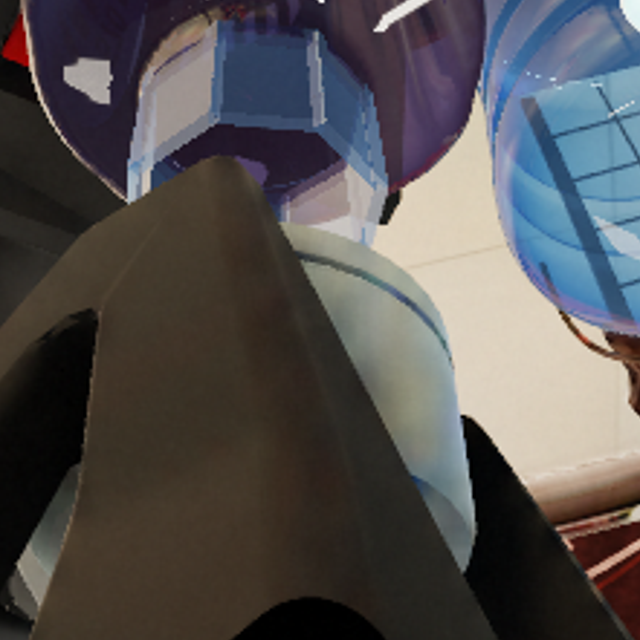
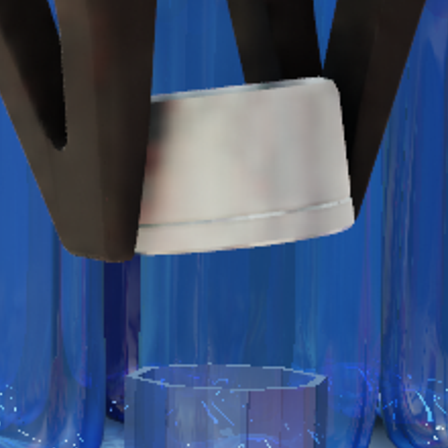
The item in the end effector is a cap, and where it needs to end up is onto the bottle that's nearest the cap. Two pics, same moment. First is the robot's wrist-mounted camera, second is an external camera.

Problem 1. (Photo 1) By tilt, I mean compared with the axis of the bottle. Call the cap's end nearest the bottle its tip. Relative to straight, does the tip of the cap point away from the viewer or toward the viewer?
away

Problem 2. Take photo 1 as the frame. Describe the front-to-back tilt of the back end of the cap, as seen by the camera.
Leaning toward the camera

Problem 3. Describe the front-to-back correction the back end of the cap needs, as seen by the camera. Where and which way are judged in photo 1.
Leaning away from the camera

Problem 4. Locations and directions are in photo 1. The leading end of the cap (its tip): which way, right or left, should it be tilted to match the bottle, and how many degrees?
Left, 3°

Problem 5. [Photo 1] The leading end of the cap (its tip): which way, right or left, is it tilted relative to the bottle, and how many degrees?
Right, 3°
